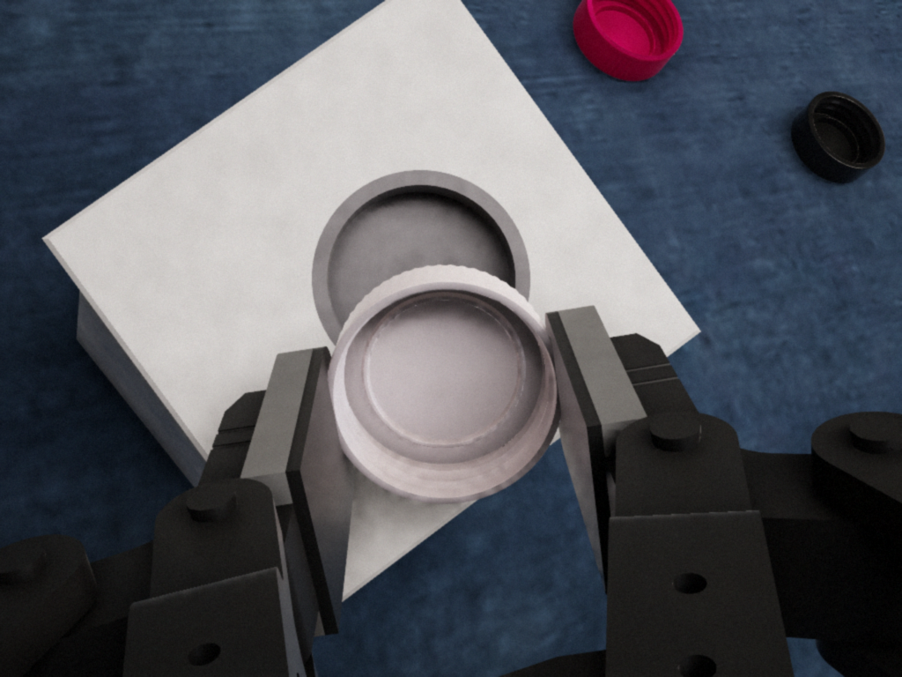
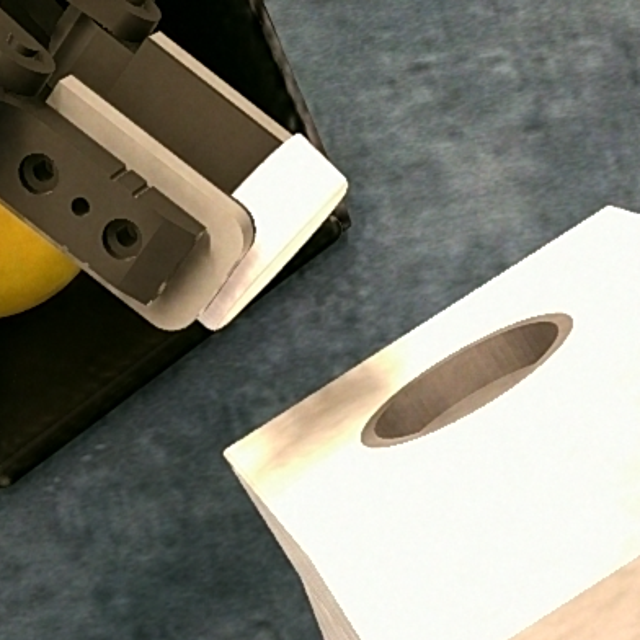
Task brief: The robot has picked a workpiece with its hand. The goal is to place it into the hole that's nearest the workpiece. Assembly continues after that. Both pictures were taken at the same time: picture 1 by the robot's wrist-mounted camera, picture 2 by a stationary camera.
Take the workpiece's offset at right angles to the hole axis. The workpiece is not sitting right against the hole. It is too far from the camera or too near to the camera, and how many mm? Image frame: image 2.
Too far from the camera, by 6.9 mm.
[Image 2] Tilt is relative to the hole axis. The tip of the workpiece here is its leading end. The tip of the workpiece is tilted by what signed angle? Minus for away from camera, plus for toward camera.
+13°
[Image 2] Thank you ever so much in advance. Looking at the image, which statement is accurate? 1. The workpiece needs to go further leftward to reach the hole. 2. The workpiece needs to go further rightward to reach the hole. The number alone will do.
2
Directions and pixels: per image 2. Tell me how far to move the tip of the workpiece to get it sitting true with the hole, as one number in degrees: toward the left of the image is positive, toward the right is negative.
16°
